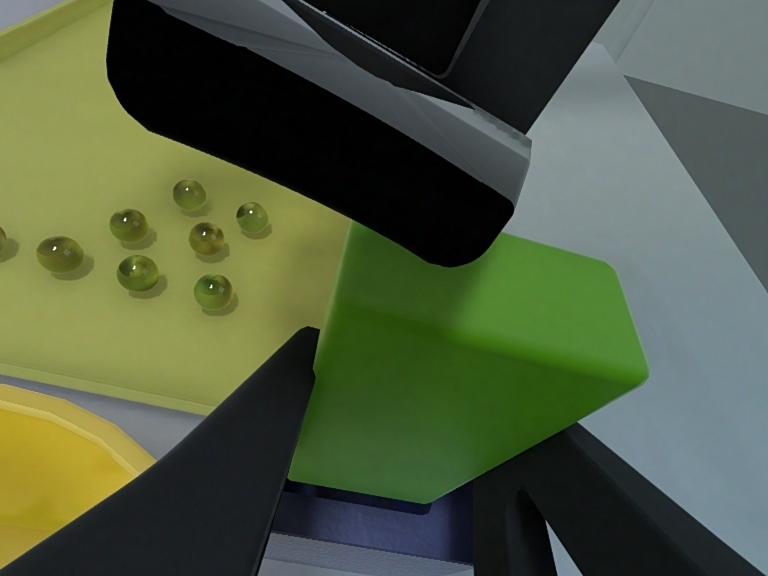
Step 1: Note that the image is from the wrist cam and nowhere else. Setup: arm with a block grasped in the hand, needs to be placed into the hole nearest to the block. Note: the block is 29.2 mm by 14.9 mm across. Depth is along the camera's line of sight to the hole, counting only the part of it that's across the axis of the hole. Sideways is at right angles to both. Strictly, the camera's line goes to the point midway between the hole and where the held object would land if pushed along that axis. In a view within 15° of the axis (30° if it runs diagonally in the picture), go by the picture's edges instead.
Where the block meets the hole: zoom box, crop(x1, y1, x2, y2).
crop(140, 130, 560, 550)
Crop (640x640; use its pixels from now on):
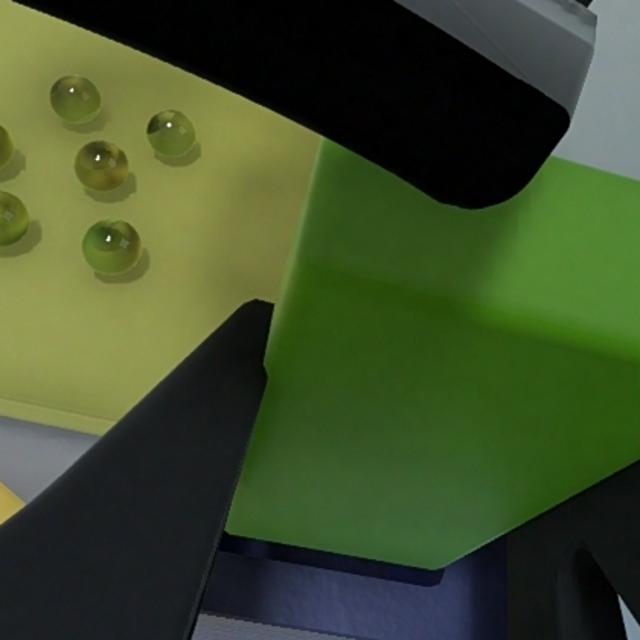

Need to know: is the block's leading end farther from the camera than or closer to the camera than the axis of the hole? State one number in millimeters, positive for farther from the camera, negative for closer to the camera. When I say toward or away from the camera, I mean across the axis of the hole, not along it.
0

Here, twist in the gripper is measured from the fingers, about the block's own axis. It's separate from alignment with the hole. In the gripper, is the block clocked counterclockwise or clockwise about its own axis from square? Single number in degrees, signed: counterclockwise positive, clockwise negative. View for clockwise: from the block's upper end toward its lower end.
1

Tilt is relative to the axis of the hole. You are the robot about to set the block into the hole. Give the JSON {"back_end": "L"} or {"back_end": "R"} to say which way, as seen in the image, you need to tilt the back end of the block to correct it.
{"back_end": "L"}

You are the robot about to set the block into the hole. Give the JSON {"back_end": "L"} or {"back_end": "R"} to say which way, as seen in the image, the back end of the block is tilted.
{"back_end": "R"}
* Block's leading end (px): [339, 494]
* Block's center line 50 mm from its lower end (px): [496, 294]
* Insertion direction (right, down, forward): [-0.21, 0.61, 0.76]

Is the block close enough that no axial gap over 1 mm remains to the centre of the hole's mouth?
No
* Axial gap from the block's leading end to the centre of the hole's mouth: 3 mm
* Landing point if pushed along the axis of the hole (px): [334, 501]
